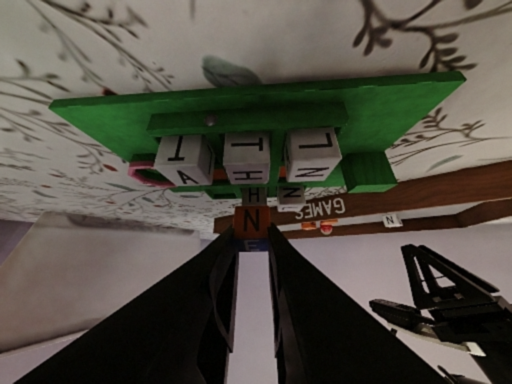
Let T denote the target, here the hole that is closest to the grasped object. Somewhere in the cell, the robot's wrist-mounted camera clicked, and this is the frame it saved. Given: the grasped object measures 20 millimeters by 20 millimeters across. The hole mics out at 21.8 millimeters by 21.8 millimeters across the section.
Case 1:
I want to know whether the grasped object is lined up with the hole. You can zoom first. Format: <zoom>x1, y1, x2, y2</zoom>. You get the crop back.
<zoom>200, 150, 310, 260</zoom>
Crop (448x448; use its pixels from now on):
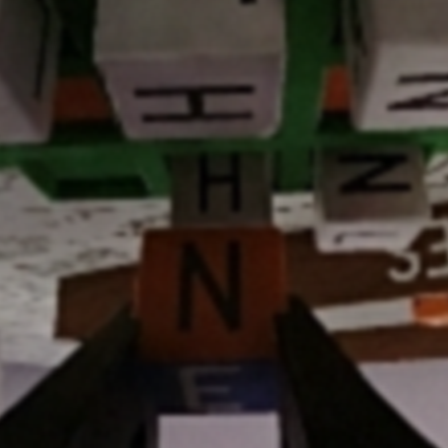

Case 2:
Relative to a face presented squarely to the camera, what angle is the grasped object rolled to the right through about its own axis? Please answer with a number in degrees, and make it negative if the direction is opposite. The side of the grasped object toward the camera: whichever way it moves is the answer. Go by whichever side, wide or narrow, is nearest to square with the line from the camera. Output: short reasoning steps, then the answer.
Across its leading end, its midline runs from (150, 263) to (279, 260)
Square to the camera, that would run from (149, 261) to (279, 262)
So it's rolled about 3° to the left
Answer: -3

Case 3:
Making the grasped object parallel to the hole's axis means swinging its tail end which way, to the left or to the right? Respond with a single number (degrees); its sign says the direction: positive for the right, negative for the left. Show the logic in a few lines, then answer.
Leading end at (214, 262)
20 mm back along its center line: (213, 389)
If it were straight, that would be at (215, 400)
The difference has a component of 2.1 px to the left
At about 7.3 px/mm, that's 2.1 / 7.3 = 0.3 mm
Its tail end leans asin(0.3 / 20) = 1° that way, so its leading end points to the right
Answer: 1

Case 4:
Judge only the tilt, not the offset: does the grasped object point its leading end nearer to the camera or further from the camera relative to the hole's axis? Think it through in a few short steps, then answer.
If it were straight, the grasped object would be seen about 76° from end-on
It's seen about 57° from end-on
Its tail end leans 76 - 57 = 19° nearer to the camera, so its leading end points further from the camera
Answer: further

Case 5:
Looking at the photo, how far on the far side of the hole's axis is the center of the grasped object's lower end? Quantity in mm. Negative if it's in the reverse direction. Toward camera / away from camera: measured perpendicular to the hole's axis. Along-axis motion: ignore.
0.2
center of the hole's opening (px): (214, 110)
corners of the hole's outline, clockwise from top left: (132, 77), (285, 70), (281, 137), (157, 142)
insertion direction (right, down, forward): [-0.01, -0.92, 0.38]
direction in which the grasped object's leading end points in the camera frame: [0.00, -0.74, 0.67]

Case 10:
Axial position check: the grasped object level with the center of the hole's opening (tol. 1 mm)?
no
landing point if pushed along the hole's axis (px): (214, 110)
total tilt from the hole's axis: 19°
